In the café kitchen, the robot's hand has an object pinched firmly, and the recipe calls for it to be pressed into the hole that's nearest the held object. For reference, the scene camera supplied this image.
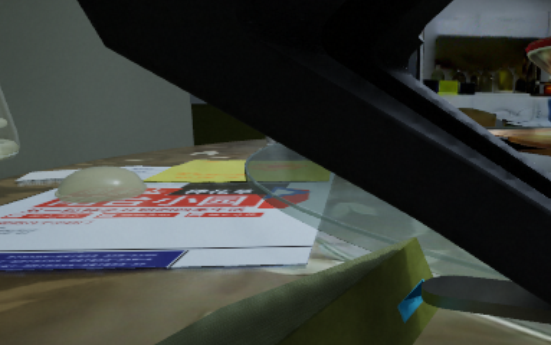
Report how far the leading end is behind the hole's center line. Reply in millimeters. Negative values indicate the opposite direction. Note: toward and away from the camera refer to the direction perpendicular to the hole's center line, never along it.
-6.8
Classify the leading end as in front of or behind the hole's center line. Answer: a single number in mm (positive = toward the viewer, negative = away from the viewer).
6.8
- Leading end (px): (423, 287)
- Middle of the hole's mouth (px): (414, 299)
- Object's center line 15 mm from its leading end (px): (522, 299)
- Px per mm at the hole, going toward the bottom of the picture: 6.0
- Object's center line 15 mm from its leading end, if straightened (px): (515, 258)
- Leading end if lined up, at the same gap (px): (443, 290)
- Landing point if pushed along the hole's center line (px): (393, 296)
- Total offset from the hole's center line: 7.0 mm
